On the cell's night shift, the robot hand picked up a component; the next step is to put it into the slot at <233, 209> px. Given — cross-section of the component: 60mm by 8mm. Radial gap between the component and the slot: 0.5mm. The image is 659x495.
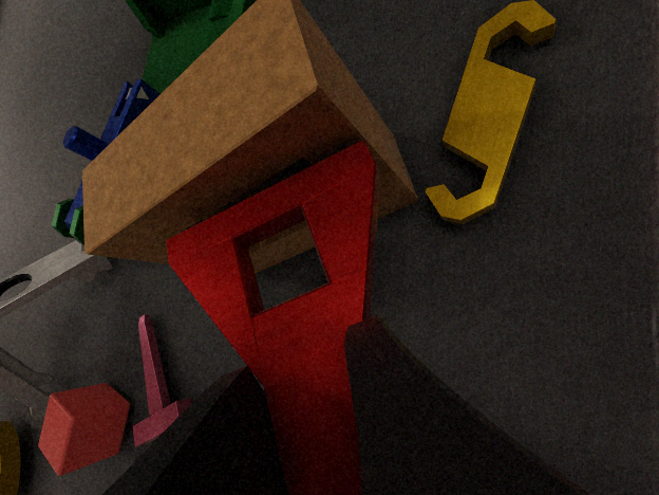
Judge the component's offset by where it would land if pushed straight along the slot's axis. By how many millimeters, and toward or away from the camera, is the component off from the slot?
15.4 mm toward the camera.
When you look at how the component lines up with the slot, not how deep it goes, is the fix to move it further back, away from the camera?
Yes
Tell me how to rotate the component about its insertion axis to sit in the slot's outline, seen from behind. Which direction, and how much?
Counterclockwise, 15 degrees
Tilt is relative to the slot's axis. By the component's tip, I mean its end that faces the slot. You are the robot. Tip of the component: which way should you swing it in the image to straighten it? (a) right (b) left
a
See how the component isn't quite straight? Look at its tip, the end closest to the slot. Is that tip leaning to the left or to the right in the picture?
Left
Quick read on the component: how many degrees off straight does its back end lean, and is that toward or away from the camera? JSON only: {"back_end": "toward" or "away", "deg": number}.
{"back_end": "toward", "deg": 9}
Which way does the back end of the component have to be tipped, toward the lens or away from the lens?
Away from the lens
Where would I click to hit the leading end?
[264, 199]
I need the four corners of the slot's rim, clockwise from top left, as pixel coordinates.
[163, 242], [302, 157], [319, 169], [185, 246]
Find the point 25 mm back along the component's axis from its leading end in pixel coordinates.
[289, 281]
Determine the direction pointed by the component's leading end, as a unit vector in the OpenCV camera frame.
[-0.29, -0.85, 0.43]
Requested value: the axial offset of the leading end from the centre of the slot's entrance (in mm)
6.7
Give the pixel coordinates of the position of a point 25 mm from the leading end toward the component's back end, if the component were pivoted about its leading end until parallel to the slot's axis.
[283, 287]
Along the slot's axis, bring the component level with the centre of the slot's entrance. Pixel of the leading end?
[259, 178]
